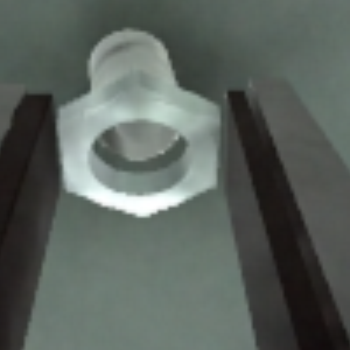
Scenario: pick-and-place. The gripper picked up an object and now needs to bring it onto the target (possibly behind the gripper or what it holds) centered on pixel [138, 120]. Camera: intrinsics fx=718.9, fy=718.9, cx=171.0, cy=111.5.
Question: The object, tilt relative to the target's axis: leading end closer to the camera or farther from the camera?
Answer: closer
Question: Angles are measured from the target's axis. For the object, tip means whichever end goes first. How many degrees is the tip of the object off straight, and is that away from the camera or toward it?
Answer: 15°, toward the camera
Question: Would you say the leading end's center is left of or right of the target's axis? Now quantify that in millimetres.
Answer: left, 0.2 mm
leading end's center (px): (139, 137)
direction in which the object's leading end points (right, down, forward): [-0.04, -0.64, 0.77]
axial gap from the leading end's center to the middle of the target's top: 3.2 mm
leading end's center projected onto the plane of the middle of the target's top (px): (137, 125)
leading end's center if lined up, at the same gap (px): (140, 132)
